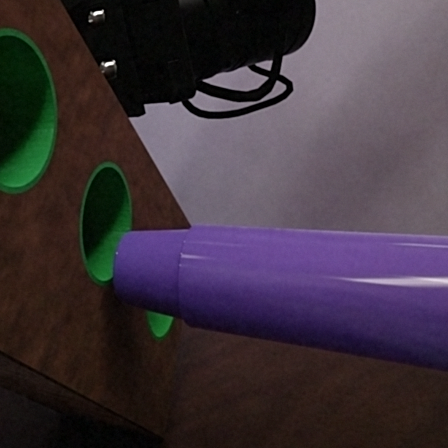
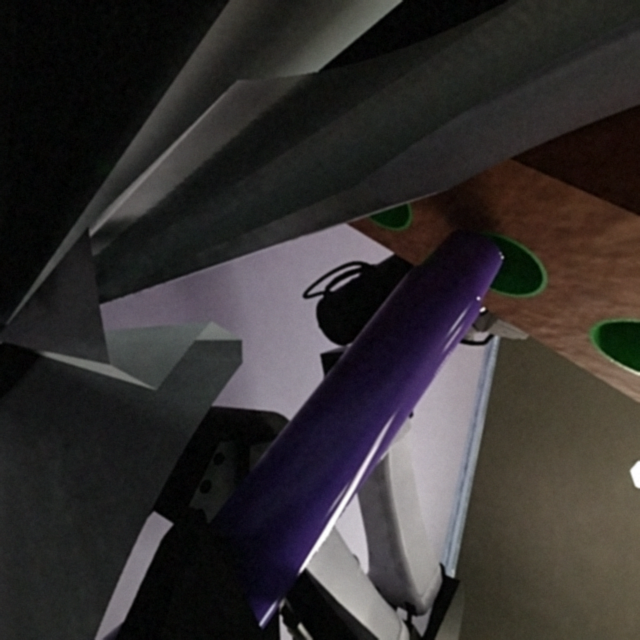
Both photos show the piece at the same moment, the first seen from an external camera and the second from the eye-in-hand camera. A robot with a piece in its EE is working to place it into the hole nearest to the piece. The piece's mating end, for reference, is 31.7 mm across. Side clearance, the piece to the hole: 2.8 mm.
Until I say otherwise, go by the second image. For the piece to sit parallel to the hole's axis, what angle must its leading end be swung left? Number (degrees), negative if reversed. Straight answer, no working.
-1

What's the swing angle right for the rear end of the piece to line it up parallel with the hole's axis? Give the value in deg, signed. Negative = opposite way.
-1

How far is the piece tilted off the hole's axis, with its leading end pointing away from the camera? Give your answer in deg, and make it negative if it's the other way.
1

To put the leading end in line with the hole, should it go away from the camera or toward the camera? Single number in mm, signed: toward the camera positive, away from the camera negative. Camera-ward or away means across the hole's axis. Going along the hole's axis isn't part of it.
-10

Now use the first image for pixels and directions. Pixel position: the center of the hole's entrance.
(108, 223)

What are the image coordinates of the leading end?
(126, 267)

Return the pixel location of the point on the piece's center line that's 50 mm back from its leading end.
(288, 285)

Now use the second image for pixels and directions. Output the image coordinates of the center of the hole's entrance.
(496, 266)

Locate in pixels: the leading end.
(474, 249)

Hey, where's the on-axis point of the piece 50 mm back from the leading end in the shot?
(404, 344)

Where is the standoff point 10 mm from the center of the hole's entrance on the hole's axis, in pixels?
(483, 283)

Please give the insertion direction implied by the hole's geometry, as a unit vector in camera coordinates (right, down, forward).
[0.63, -0.76, 0.15]

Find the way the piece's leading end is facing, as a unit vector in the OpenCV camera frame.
[0.62, -0.77, 0.16]

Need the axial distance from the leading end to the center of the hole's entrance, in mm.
5 mm

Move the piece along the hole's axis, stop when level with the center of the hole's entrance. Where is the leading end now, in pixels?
(481, 240)

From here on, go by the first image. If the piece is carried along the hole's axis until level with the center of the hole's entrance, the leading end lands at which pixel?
(112, 266)
